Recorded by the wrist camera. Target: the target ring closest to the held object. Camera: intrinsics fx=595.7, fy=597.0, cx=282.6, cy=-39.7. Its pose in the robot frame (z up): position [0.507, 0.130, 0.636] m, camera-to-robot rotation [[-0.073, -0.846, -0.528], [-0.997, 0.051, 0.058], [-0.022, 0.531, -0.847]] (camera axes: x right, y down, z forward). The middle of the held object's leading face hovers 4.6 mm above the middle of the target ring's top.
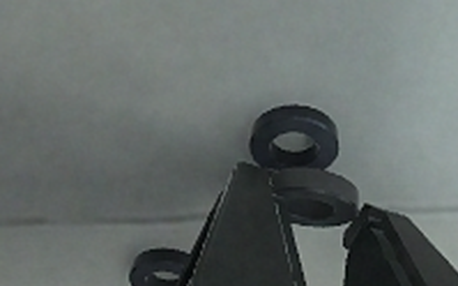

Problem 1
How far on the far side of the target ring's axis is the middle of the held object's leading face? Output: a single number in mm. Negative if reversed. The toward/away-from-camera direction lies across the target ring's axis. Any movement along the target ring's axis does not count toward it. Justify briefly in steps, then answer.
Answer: Leading end at [311, 187], target ring at [294, 150]
Gap along the axis ≈ 4.6 mm
Pushed straight on, it lands at [310, 150]
Its miss has a component of 0.2 px towards the camera
Scale that way ≈ 6.49 px/mm
Offset = 0.2 / 6.49 = 0.0 mm
Answer: 0.0
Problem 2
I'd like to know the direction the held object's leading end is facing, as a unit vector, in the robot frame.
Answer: [0.25, -0.12, -0.96]
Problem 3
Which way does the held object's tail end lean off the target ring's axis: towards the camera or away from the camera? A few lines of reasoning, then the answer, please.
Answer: If it were straight, the held object would be seen about 53° from end-on
It's seen about 68° from end-on
Its tail end leans 68 - 53 = 15° away from the camera, so its leading end points towards the camera
Answer: away
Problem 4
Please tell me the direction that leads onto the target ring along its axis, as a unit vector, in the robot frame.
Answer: [0.00, 0.00, -1.00]
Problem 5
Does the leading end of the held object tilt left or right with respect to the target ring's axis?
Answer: right
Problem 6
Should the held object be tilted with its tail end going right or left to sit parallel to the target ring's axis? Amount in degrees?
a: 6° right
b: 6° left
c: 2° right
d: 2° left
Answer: a
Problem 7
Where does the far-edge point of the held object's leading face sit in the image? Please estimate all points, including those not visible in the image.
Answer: [312, 206]
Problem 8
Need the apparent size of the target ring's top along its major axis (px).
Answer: 90
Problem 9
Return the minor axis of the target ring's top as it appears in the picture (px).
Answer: 61
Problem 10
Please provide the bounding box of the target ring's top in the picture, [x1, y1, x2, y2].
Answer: [249, 118, 339, 179]
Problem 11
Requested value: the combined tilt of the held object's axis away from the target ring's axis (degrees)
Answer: 16
